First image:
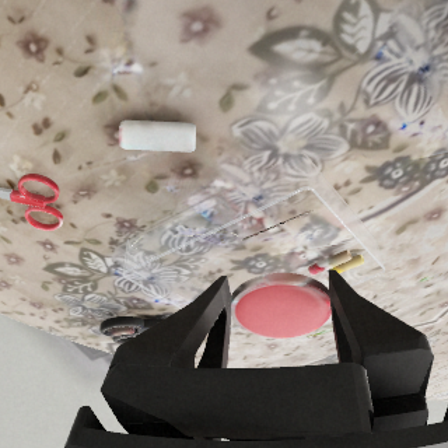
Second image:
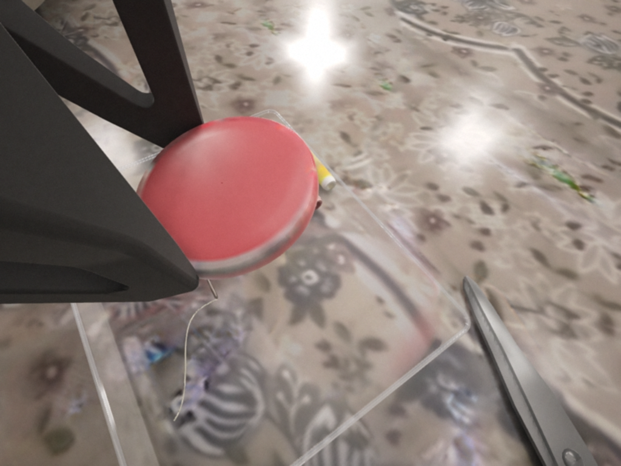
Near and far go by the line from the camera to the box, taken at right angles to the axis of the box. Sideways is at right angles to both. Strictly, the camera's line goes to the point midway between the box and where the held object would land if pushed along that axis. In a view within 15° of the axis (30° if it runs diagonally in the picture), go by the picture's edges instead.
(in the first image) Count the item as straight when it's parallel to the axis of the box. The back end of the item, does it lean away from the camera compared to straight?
No

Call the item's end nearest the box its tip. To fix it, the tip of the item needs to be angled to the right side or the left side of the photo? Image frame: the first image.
It needs to be angled to the left side.

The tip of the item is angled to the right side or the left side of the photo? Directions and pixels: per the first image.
It is angled to the right side.

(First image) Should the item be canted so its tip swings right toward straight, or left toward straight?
Left

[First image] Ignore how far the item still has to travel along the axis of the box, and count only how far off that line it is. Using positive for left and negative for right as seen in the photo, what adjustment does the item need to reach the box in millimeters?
+9 mm

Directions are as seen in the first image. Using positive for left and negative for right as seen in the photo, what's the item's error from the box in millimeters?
-9 mm

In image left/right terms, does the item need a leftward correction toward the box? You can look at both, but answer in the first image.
Yes
